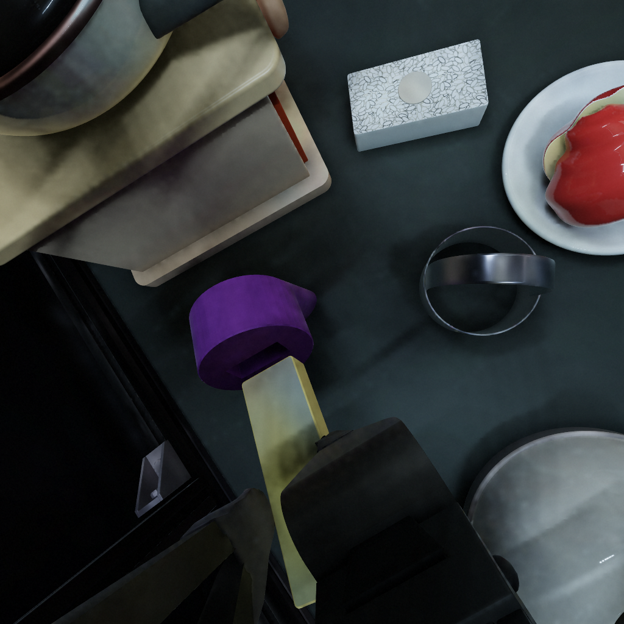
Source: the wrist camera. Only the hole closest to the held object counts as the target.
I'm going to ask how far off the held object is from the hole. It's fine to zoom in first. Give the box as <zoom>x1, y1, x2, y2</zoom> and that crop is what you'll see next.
<zoom>140, 290, 370, 520</zoom>
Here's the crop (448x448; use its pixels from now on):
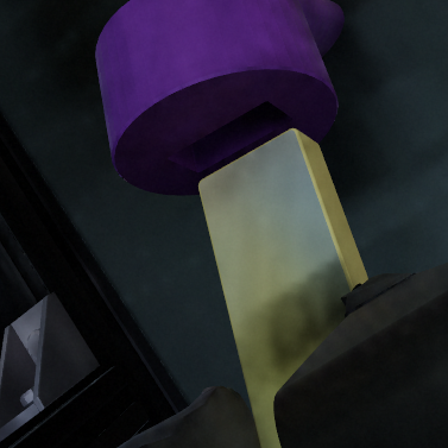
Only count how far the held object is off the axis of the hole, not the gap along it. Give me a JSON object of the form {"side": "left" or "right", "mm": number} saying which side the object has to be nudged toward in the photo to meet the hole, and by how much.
{"side": "left", "mm": 4.3}
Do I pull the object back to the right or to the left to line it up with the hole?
left
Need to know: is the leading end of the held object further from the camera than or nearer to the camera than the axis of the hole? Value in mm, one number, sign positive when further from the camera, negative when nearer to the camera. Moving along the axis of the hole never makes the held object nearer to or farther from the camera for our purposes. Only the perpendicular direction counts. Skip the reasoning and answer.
-3.5
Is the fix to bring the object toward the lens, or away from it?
Away from the lens, 3.5 mm.
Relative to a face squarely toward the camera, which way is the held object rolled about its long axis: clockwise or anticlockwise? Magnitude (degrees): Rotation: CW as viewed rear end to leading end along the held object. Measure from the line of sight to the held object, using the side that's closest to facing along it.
anticlockwise, 24°
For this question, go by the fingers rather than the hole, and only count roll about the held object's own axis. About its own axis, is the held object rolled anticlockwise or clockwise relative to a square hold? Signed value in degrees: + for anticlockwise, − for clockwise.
5
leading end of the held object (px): (257, 160)
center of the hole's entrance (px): (231, 138)
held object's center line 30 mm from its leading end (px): (298, 294)
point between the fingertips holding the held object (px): (305, 354)
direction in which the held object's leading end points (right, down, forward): [-0.33, -0.76, 0.56]
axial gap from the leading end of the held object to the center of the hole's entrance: 9.1 mm
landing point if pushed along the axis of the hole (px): (247, 125)
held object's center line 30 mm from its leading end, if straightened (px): (298, 294)
